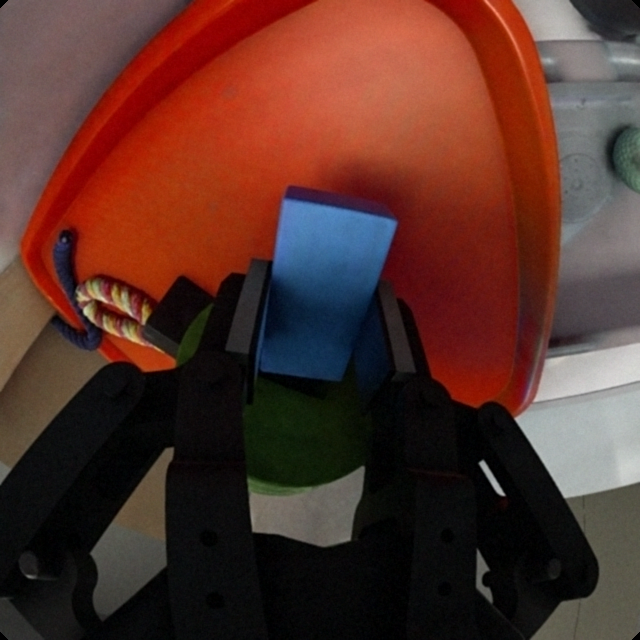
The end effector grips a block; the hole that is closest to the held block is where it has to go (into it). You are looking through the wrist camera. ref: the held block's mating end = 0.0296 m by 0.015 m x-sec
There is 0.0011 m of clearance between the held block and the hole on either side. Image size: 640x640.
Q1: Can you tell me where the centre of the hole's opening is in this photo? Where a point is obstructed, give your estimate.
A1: (292, 369)
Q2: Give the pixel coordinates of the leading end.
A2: (301, 363)
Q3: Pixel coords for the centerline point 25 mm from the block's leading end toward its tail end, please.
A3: (313, 308)
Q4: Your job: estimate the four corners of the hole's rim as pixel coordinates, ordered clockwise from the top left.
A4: (263, 338), (334, 365), (324, 401), (247, 372)
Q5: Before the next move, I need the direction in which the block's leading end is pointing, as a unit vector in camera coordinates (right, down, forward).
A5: [-0.20, 0.78, 0.59]
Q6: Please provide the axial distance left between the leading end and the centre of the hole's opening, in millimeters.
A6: 10
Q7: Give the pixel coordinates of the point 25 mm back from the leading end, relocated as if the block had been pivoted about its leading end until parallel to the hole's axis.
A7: (319, 323)
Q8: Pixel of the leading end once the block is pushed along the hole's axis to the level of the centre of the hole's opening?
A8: (295, 374)
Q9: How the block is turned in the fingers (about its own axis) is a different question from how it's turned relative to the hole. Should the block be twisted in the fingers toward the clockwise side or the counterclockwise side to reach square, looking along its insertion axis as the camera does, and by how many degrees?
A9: the counterclockwise side, 2 degrees
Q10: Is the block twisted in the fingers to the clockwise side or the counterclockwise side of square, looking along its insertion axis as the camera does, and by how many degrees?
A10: the clockwise side, 2 degrees
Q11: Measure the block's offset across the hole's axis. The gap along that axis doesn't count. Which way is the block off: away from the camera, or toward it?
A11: toward
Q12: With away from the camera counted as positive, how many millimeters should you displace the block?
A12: 2 mm
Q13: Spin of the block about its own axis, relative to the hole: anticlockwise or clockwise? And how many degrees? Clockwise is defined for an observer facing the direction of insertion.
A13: 11 deg anticlockwise
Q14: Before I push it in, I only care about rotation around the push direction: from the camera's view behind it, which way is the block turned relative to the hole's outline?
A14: Counterclockwise
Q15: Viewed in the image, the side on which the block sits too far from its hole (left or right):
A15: Right
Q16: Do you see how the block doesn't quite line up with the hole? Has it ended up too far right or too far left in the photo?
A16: It's ended up too far right.
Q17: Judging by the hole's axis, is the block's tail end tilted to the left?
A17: Yes
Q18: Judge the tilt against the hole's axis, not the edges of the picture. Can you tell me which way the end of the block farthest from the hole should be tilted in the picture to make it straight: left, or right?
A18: Right
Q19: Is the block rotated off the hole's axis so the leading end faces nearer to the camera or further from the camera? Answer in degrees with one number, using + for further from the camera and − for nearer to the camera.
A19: -13
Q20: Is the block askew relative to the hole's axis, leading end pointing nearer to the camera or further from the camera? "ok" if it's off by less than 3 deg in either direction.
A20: Nearer
